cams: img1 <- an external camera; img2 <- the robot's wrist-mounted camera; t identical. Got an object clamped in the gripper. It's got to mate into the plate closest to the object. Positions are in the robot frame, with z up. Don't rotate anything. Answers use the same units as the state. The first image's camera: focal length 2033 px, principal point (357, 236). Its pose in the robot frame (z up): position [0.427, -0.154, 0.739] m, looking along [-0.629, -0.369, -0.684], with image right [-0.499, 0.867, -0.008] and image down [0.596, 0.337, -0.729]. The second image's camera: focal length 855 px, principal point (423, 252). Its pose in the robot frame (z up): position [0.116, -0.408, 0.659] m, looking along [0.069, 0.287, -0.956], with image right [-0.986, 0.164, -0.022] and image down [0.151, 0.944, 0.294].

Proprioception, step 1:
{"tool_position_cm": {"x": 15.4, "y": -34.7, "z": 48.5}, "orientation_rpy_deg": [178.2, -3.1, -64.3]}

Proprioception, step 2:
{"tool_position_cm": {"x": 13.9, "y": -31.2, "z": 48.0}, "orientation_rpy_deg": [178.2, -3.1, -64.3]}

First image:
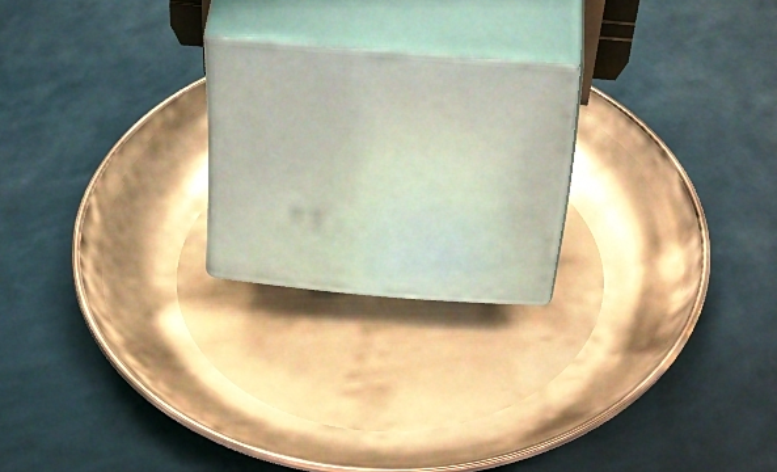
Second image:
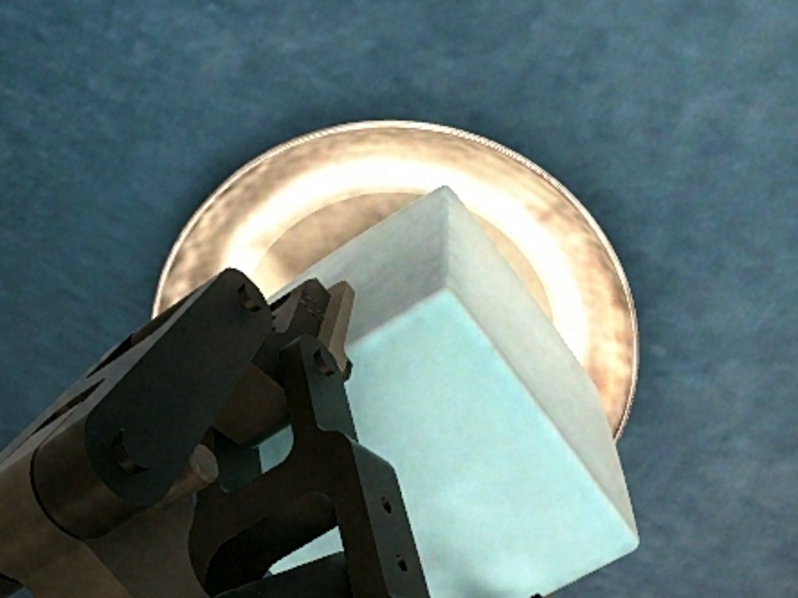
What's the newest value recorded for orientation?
[178.2, -3.1, -64.3]

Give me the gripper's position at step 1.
{"x": 15.4, "y": -34.7, "z": 48.5}

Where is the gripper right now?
{"x": 13.9, "y": -31.2, "z": 48.0}

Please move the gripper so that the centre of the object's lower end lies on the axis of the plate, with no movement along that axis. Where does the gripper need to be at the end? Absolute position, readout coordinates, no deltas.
{"x": 14.7, "y": -30.6, "z": 48.0}

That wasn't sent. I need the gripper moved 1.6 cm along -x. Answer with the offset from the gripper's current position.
{"x": -1.6, "y": 0.0, "z": 0.0}
